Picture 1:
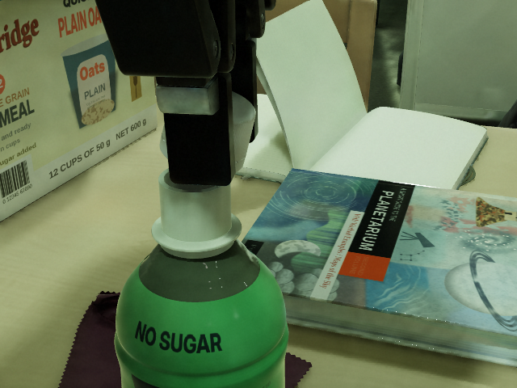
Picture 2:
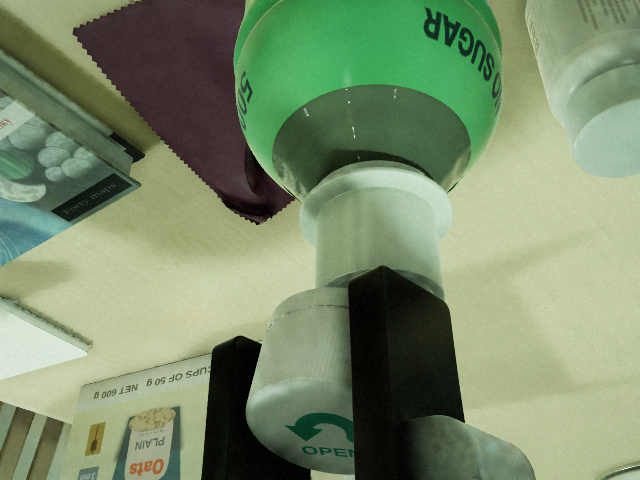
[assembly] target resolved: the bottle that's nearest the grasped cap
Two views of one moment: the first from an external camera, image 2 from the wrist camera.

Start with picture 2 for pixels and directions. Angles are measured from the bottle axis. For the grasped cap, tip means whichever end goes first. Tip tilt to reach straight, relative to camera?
12° toward the camera.

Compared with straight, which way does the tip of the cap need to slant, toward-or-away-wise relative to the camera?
Toward the camera

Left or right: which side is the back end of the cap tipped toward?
Left

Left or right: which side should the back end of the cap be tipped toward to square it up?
Right

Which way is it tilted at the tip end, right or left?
right

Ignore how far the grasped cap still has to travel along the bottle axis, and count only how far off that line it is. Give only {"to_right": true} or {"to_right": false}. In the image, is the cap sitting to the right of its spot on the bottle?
{"to_right": false}

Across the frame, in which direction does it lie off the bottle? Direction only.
left

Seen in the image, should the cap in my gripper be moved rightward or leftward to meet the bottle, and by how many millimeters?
Rightward, 7 mm

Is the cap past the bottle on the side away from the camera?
Yes
